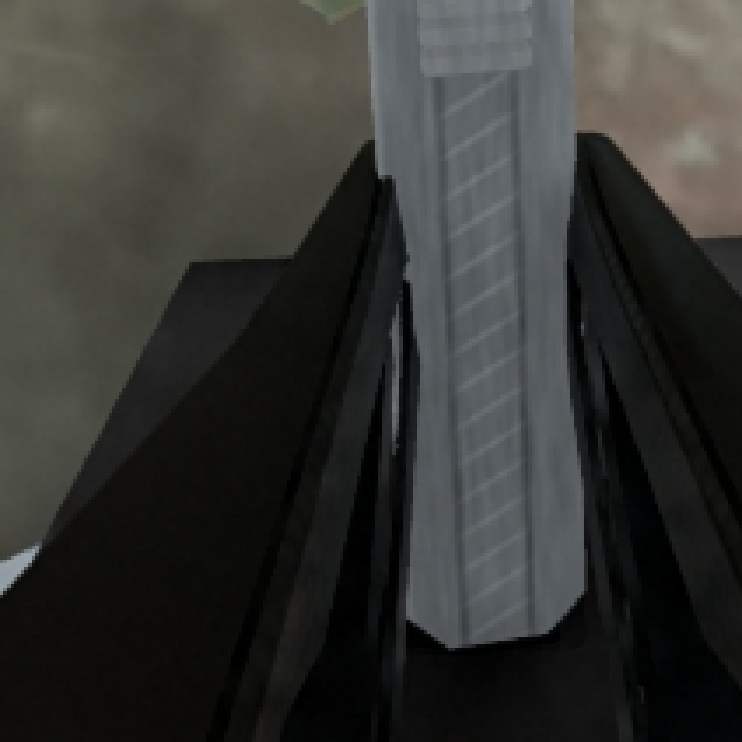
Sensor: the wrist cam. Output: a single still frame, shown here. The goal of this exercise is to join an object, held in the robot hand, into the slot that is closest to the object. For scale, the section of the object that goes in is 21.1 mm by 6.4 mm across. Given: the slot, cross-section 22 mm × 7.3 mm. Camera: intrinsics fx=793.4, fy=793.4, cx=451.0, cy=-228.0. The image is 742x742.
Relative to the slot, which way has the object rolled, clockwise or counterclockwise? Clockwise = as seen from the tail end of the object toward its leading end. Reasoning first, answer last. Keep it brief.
Across its leading end, its midline runs from (433, 624) to (555, 605)
Matched to the slot, that would run from (433, 616) to (557, 613)
So it's rolled about 6° counterclockwise
=> counterclockwise
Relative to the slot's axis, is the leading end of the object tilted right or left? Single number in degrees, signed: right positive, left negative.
-1
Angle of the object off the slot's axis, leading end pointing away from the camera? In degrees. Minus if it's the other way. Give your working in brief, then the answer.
Leading end at (495, 614)
50 mm back along its center line: (481, 233)
If it were straight, that would be at (471, 198)
The difference has a component of 32.3 px closer to the camera
At about 5.21 px/mm, that's 32.3 / 5.21 = 6.2 mm
Its tail end leans asin(6.2 / 50) = 7° that way, so its leading end points farther from the camera
=> 7
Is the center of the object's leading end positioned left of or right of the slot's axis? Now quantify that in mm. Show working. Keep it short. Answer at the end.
Leading end at (495, 614), slot at (470, 610)
Gap along the axis ≈ 0.6 mm
Pushed straight in, it lands at (495, 619)
Its miss has a component of 24.0 px right
Scale that way ≈ 8.42 px/mm
Offset = 24.0 / 8.42 = 2.9 mm
=> 2.9 mm right
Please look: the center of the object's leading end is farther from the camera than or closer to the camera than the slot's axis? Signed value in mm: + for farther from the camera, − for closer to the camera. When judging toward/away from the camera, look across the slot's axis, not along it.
-1.1
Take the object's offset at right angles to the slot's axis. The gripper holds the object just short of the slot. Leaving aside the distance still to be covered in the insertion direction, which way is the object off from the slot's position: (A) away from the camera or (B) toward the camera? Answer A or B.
B
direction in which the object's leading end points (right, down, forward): [0.04, 0.99, 0.15]
